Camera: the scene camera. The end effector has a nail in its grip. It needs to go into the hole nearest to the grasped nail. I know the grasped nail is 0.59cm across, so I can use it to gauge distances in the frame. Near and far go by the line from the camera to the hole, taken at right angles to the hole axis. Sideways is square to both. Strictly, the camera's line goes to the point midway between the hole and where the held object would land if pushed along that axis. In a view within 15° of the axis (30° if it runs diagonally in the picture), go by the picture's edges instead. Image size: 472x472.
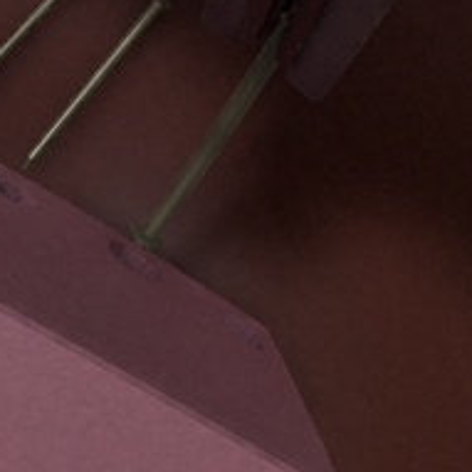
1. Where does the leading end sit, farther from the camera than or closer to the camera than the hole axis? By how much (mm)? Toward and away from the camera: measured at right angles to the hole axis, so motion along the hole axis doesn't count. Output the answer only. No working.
1.7 mm farther
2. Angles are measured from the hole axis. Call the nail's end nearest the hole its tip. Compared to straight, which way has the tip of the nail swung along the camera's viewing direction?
Away from the camera
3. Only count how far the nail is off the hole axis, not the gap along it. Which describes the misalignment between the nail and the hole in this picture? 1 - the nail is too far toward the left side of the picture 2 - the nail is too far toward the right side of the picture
1
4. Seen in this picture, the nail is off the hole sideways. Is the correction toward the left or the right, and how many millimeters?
Toward the right, 0.7 mm
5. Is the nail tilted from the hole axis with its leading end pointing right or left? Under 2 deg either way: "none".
none
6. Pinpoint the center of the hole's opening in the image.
(135, 261)
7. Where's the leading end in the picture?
(146, 238)
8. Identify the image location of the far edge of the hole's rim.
(140, 254)
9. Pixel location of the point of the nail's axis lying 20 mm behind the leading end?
(216, 138)
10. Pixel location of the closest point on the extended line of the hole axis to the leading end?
(148, 244)
